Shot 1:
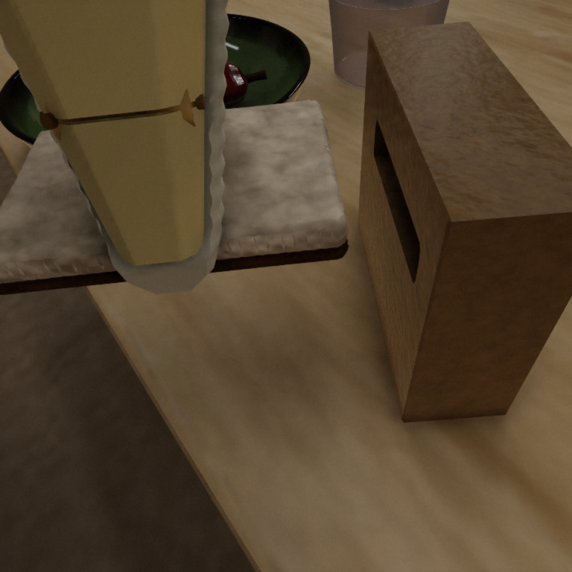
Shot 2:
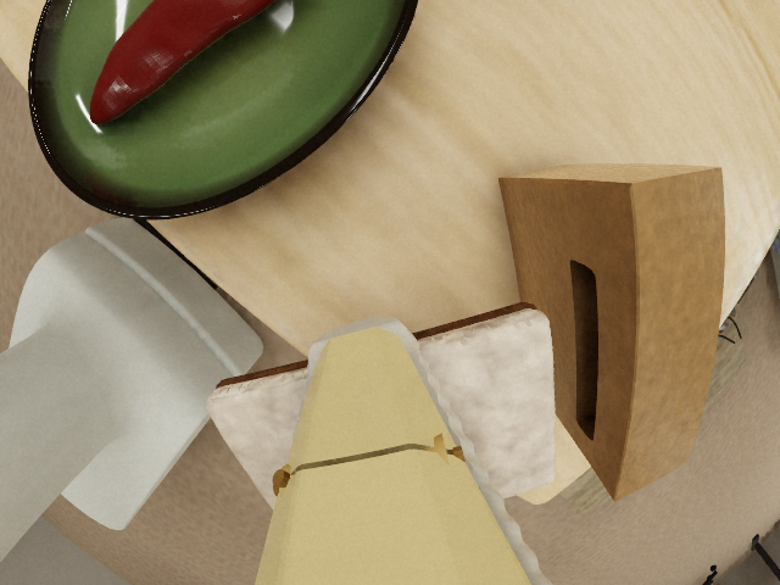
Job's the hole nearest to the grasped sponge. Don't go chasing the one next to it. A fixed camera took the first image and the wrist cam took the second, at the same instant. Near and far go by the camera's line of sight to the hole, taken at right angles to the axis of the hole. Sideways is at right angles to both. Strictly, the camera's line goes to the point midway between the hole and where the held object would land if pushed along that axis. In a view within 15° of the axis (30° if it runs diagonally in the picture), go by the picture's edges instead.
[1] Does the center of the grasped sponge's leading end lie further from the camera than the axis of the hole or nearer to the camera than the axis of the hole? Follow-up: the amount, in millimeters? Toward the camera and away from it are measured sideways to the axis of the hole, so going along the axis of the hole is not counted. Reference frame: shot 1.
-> 9.1 mm nearer

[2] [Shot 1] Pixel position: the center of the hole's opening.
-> (393, 192)

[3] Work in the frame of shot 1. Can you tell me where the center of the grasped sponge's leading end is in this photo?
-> (335, 169)

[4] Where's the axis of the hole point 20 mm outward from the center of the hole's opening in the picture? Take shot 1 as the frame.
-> (335, 197)

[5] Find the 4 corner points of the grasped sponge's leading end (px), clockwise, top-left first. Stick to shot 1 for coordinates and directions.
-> (322, 99), (352, 221), (351, 256), (323, 131)

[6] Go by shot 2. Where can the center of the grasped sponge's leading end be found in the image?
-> (552, 401)

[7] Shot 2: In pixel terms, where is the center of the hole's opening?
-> (586, 360)

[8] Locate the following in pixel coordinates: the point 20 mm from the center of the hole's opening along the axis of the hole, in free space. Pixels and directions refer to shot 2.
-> (538, 377)

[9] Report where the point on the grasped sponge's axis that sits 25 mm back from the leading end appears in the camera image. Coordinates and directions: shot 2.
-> (480, 424)

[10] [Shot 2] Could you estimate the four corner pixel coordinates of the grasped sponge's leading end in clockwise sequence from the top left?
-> (535, 299), (553, 316), (560, 479), (547, 456)

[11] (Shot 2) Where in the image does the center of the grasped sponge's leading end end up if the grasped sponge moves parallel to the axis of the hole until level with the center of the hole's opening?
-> (604, 381)

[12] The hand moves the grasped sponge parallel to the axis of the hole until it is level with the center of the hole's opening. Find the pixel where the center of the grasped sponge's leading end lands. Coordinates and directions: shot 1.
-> (398, 163)
